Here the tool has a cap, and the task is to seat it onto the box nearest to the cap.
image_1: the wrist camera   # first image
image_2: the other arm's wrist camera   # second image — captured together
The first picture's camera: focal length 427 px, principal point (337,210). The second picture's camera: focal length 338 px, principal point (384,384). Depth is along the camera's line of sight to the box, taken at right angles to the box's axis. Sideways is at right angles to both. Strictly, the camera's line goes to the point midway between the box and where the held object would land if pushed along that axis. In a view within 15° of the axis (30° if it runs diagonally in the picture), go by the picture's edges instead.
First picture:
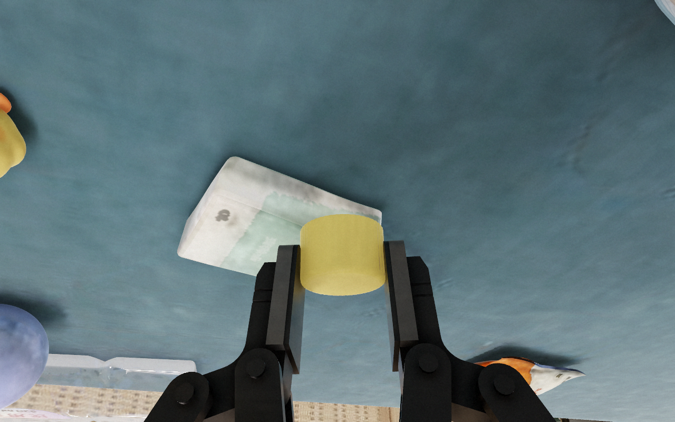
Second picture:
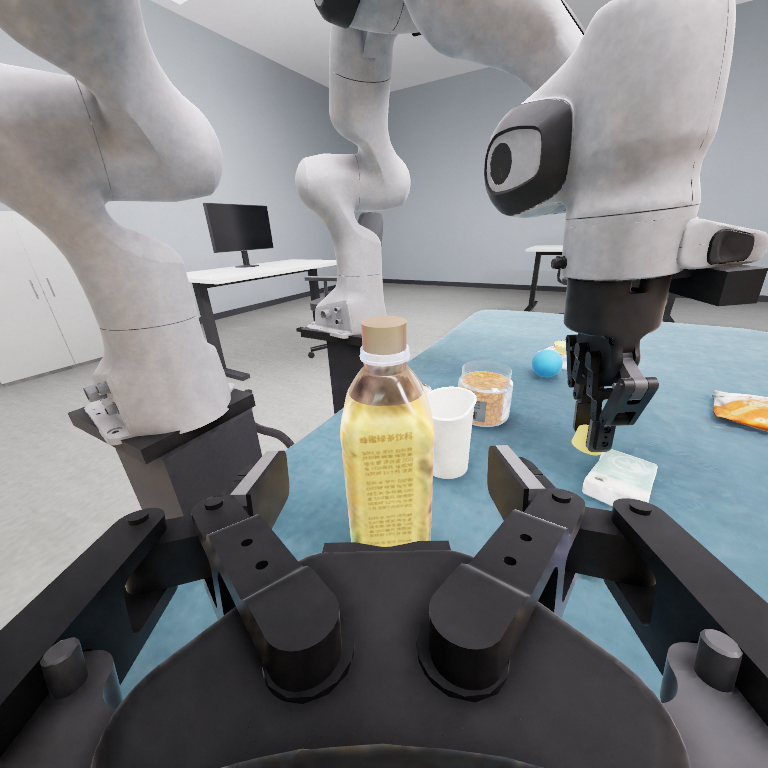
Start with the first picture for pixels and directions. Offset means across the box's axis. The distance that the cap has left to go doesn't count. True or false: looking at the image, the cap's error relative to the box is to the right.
True
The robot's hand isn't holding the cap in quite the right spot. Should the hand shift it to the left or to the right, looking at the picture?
It should shift it to the left.
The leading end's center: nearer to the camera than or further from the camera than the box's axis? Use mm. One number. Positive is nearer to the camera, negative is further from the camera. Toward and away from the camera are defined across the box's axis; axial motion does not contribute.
29.4
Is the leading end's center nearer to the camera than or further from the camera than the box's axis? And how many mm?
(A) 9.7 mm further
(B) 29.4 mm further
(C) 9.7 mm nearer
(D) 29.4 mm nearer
D
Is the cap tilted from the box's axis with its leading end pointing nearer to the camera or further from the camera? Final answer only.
nearer
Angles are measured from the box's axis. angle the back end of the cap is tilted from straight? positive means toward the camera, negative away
-10°
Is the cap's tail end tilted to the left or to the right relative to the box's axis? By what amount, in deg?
right, 1°
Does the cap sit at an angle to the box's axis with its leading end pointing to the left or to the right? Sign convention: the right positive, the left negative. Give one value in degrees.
-1
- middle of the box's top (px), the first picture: (277,254)
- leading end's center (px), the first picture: (341,232)
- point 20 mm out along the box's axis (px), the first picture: (273,297)
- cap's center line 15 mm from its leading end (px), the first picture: (342,271)
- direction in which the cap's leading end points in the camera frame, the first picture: [-0.02, -0.89, 0.45]
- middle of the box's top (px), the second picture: (623,470)
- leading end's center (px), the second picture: (586,446)
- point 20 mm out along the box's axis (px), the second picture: (628,454)
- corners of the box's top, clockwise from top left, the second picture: (604,445), (659,464), (646,502), (585,478)
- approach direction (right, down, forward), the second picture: [0.03, 0.91, 0.42]
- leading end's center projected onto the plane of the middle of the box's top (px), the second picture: (584,452)
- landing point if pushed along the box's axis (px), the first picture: (341,214)
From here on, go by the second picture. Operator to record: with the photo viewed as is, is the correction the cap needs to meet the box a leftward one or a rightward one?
Rightward
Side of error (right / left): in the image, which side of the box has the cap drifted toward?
Left
